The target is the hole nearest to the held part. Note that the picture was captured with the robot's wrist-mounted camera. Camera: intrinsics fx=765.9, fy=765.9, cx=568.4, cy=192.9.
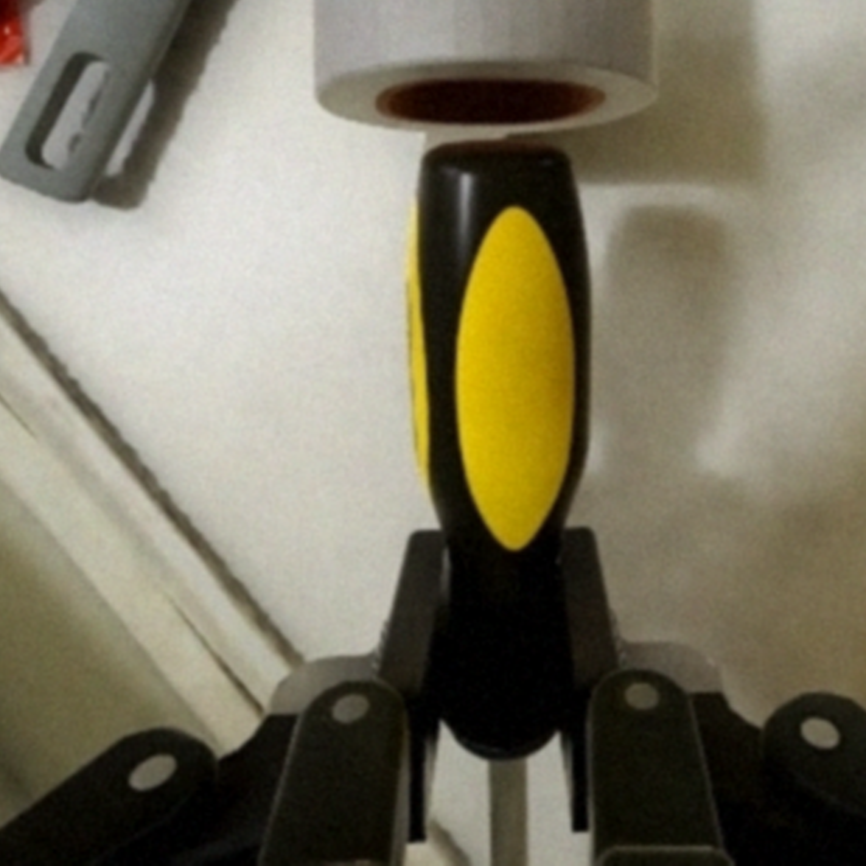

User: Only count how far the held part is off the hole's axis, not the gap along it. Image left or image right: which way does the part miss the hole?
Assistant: Image right
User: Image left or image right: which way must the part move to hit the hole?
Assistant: Image left
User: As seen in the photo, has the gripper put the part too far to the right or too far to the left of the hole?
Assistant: It has put it too far to the right.
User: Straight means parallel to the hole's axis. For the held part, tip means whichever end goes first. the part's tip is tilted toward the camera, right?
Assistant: yes
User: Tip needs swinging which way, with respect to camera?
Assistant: Away from the camera.
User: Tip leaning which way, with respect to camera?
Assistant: Toward the camera.
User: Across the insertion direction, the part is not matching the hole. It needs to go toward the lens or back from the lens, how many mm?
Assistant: Back from the lens, 8.1 mm.
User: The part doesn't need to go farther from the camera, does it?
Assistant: Yes, it does.
